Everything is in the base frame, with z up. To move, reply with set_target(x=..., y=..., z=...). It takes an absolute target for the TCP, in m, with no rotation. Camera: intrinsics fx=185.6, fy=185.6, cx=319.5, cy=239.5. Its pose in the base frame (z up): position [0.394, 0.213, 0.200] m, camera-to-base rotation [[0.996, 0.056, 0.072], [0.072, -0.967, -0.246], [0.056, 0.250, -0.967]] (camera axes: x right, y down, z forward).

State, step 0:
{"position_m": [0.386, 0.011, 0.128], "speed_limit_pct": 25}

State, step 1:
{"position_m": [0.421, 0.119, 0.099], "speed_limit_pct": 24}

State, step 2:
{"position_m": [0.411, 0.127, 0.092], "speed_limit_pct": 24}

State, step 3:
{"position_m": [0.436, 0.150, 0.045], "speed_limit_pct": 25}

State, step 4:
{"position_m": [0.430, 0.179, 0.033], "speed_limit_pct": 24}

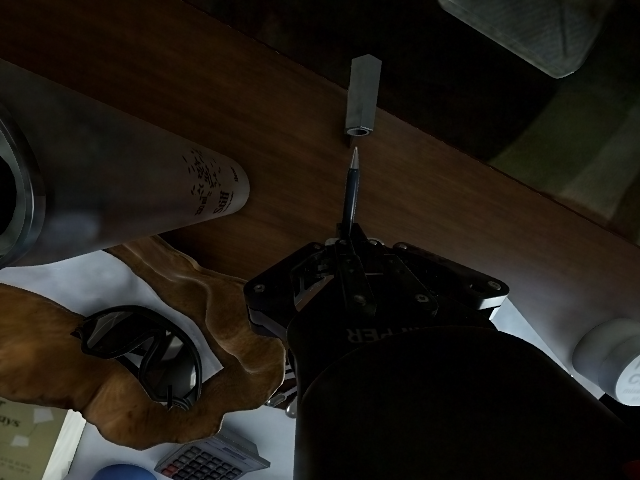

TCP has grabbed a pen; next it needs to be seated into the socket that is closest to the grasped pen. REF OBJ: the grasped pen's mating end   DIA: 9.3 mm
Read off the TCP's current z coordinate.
0.033
